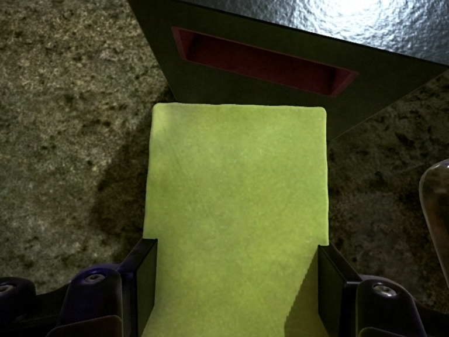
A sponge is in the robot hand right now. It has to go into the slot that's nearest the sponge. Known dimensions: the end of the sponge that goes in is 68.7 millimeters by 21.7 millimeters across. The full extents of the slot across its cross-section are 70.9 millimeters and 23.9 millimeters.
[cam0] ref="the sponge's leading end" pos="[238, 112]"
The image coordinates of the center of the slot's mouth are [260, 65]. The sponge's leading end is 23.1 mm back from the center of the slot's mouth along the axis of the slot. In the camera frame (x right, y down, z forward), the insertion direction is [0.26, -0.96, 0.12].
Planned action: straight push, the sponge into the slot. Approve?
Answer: Not yet. Swing the sponge's tail end 13.1 deg left, pivoting on its leading end. Shift the sponge 3.8 mm right. Then push it straight in.
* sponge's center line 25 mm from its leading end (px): [236, 170]
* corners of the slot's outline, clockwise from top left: [177, 28], [352, 71], [329, 95], [186, 59]
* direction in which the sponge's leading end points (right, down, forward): [0.04, -0.99, 0.15]
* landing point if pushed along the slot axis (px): [251, 62]
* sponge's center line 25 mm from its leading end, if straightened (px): [222, 168]
